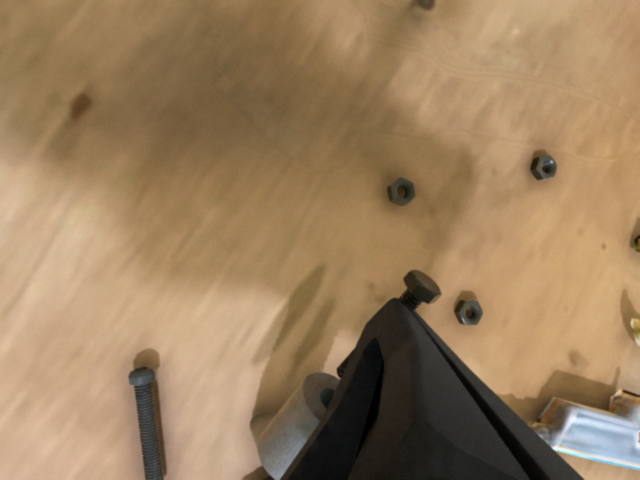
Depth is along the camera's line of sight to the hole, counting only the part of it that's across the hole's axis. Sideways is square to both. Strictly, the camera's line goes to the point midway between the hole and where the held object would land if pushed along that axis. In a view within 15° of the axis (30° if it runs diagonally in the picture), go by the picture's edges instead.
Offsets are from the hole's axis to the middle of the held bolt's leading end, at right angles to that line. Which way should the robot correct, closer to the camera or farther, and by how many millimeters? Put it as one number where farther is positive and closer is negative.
-6.3 mm
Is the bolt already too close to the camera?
No
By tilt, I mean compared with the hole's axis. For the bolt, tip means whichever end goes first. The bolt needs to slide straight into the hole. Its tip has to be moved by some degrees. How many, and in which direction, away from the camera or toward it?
3 degrees, away from the camera.
